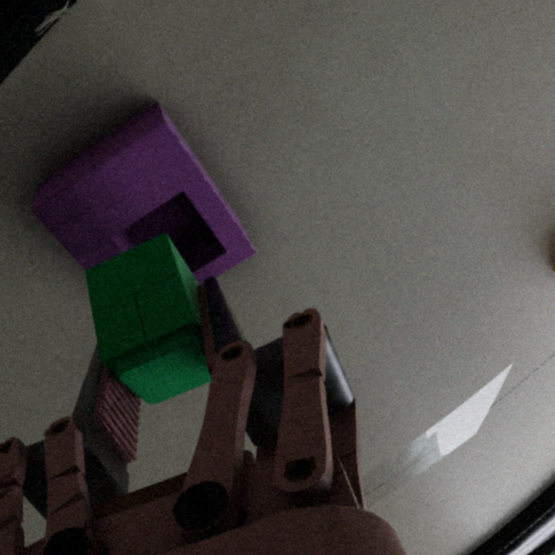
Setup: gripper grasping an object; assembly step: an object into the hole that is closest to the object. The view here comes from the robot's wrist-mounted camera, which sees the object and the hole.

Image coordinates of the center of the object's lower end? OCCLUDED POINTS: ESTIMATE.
x=143, y=276
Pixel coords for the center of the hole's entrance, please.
x=170, y=244
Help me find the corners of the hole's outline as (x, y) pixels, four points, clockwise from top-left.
x=111, y=237, x=183, y=190, x=227, y=251, x=158, y=293
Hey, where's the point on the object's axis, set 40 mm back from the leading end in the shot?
x=168, y=368
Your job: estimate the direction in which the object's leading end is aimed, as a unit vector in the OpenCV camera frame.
[-0.24, -0.69, 0.69]
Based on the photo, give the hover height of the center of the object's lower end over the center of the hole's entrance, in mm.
20 mm
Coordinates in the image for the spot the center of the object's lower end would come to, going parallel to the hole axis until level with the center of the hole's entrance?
x=139, y=248
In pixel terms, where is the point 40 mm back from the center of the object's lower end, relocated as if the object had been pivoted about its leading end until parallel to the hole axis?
x=153, y=349
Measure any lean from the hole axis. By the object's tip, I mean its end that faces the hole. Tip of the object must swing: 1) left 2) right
2
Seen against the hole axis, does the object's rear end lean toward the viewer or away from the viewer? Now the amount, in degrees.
Away, 15°
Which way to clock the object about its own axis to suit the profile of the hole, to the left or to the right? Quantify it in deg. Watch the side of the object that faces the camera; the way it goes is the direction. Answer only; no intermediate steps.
Left, 8°
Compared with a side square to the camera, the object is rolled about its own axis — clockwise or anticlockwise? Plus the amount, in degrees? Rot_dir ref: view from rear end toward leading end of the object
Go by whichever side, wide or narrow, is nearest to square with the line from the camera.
Anticlockwise, 15°
